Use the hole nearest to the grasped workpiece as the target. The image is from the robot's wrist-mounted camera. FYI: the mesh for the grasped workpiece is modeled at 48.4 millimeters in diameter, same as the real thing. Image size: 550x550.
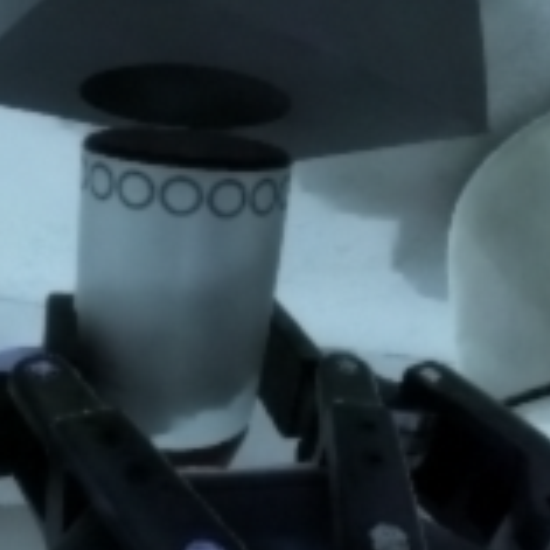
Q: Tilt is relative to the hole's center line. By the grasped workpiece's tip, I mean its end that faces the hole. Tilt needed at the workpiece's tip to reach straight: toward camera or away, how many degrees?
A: Away, 21°
